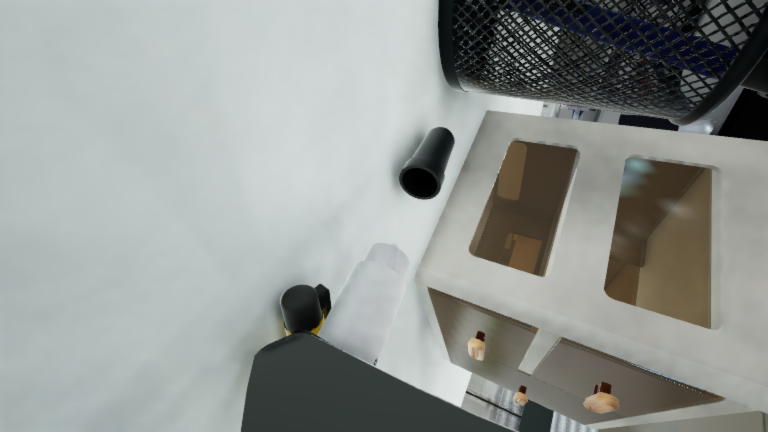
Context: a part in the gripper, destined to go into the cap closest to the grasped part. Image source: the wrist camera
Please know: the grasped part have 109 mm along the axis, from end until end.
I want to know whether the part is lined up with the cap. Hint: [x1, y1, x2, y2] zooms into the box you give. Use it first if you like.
[250, 70, 580, 400]
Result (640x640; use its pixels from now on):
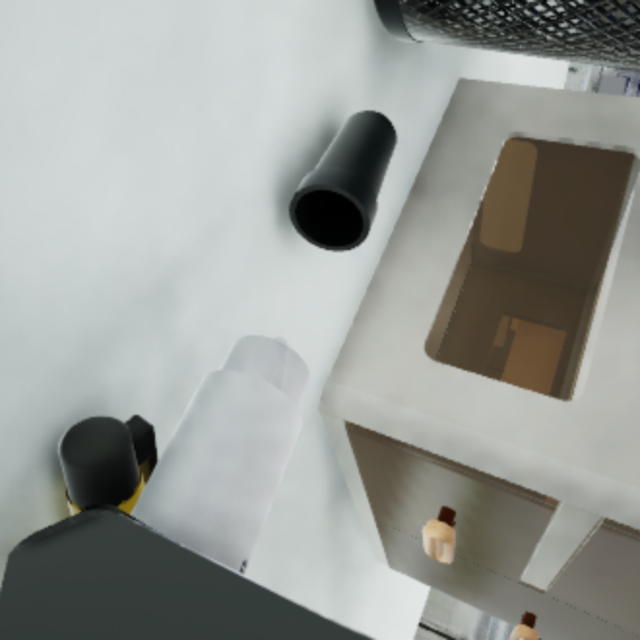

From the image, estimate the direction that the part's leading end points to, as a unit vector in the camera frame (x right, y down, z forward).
[0.36, -0.68, 0.64]

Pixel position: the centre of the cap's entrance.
(328, 219)

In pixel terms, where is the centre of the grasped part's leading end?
(281, 339)

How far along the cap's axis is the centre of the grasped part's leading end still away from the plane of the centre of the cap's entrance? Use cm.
3.42 cm

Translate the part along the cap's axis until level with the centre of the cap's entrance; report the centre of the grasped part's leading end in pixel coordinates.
(343, 207)

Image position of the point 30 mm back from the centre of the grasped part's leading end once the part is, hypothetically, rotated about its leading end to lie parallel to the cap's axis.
(198, 516)

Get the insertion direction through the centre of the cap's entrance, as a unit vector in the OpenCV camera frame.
[0.37, -0.68, 0.64]

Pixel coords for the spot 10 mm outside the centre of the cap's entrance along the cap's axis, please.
(312, 252)

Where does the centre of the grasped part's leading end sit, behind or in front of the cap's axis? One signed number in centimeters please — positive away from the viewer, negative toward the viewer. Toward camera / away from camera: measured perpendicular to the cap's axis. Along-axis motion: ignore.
-0.44
